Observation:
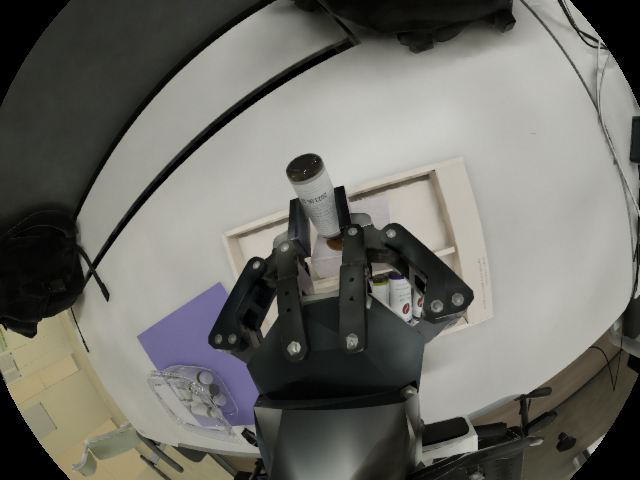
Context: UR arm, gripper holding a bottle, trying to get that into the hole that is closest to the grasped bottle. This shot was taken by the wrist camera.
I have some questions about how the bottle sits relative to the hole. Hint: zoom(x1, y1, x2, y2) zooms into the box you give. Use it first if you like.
zoom(230, 130, 390, 290)
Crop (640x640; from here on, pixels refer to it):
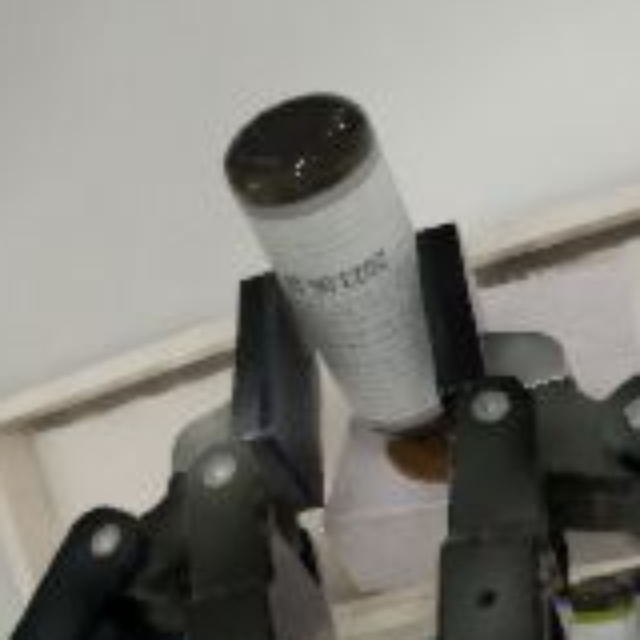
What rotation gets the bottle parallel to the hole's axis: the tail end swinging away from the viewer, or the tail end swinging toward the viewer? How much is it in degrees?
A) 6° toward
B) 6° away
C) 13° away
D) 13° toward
C
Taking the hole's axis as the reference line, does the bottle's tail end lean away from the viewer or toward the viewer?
Toward
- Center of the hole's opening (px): (461, 424)
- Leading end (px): (418, 409)
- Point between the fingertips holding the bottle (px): (366, 287)
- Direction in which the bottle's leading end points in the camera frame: [0.32, 0.57, 0.75]
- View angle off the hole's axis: 52°
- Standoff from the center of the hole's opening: 5.8 mm
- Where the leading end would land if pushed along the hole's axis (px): (427, 430)
